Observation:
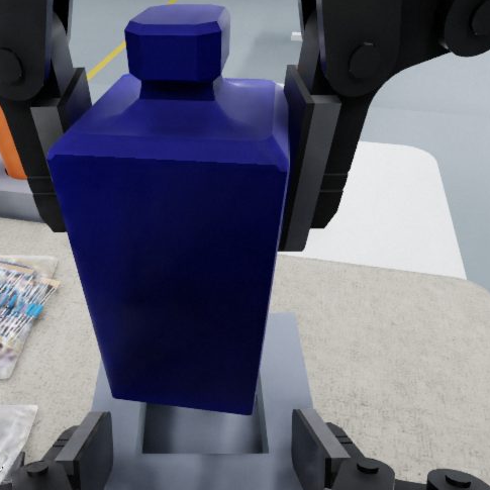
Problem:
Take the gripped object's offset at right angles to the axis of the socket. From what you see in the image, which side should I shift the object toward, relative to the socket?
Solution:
The right
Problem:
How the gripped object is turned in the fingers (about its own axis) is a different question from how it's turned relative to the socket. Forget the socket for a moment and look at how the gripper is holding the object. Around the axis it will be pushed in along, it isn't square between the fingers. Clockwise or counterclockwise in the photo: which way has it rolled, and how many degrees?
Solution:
clockwise, 10 degrees
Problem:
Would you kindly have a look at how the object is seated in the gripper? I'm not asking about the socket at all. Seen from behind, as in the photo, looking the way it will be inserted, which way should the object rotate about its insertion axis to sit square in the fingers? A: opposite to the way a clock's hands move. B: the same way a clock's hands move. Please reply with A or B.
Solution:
A
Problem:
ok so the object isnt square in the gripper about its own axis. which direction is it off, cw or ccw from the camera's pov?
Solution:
cw
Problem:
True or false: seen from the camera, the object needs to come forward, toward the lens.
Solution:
False
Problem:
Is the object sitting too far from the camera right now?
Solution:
No
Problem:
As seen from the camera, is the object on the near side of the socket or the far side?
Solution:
near
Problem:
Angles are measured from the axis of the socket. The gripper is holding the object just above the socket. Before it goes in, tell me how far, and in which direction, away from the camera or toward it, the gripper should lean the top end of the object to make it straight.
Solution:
5 degrees, toward the camera
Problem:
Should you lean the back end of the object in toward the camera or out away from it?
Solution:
toward
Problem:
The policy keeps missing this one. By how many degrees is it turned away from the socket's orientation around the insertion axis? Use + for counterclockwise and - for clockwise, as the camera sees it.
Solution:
-9°
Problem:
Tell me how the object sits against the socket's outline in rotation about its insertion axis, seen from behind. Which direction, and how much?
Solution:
Clockwise, 9 degrees
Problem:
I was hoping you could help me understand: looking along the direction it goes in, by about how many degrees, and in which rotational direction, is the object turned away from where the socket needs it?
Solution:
9° clockwise
